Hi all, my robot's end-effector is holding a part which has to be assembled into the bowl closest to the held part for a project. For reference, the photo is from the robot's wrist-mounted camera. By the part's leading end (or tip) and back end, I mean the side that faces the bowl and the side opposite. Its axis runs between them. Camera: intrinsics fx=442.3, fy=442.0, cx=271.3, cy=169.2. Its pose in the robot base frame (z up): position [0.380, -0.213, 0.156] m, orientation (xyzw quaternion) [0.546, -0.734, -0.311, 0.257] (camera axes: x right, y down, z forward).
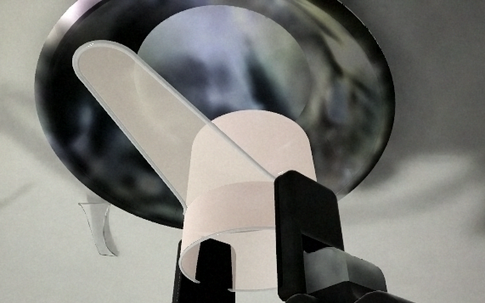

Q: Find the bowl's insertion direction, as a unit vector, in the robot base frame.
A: [0.00, 0.00, -1.00]

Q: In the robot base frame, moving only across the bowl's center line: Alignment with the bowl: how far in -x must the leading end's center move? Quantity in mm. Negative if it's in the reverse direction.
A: -5.3

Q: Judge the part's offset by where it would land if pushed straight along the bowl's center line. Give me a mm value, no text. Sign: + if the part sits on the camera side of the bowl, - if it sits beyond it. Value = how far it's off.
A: -1.4

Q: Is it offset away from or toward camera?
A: Away

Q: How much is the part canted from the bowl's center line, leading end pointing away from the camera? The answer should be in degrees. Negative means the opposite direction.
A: -7

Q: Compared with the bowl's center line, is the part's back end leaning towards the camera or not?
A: No

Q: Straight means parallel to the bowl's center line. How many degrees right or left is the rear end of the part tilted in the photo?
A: 2° right.

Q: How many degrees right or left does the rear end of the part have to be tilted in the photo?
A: 2° left.

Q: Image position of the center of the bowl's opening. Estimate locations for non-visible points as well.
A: [220, 134]

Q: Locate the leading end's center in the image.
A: [251, 146]

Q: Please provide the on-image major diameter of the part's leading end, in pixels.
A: 113 px

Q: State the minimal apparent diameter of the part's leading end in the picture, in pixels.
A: 71 px

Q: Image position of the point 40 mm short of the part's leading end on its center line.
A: [255, 241]

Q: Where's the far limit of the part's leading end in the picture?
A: [248, 178]

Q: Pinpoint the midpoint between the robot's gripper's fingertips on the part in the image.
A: [251, 209]

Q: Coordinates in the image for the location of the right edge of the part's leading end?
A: [306, 146]

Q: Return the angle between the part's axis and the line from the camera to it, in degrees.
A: 51 deg

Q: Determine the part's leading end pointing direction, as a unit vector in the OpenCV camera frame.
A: [-0.06, -0.81, 0.58]

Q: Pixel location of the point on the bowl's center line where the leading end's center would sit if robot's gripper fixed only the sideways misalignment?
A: [220, 142]

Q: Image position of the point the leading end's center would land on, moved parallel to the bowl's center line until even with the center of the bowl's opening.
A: [251, 138]

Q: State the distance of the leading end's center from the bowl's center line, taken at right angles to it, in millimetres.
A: 11.7 mm
